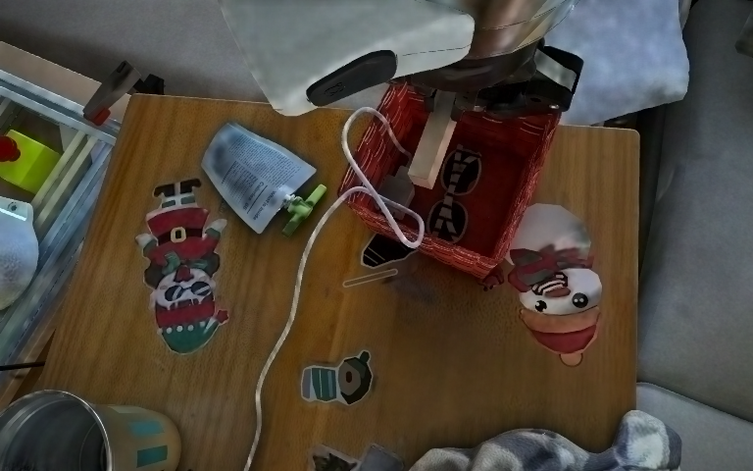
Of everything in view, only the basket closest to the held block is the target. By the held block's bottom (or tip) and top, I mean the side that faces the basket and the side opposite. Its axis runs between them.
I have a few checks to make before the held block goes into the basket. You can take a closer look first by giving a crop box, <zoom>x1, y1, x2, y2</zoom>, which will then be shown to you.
<zoom>300, 0, 660, 360</zoom>
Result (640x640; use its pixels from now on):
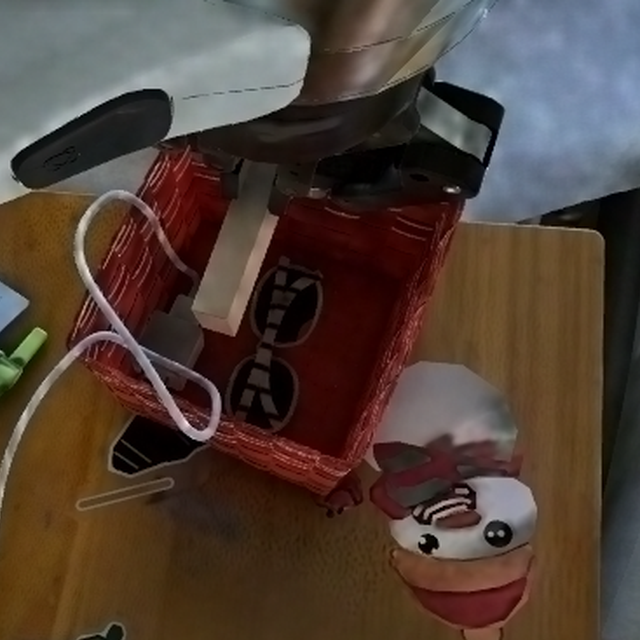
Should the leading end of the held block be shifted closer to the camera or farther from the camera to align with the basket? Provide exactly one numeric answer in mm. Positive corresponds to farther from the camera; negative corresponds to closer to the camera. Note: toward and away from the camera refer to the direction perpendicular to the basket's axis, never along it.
-6.9
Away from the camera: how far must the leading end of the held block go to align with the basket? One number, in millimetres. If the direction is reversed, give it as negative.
-6.9
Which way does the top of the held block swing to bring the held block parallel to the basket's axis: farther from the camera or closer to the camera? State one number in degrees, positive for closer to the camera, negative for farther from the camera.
-7
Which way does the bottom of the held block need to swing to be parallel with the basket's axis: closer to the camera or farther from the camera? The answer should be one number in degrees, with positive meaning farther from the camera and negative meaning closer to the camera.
-7
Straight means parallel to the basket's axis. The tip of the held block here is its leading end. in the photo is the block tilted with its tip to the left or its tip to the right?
right
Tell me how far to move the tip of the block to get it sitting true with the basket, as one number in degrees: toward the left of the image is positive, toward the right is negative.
6°
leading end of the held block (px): [249, 247]
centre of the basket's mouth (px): [263, 279]
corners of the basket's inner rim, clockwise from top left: [186, 115], [461, 204], [353, 468], [67, 354]
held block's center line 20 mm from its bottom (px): [243, 229]
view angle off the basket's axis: 25 degrees
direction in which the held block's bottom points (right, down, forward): [0.23, 0.17, 0.96]
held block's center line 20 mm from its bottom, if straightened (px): [249, 223]
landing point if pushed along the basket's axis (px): [249, 265]
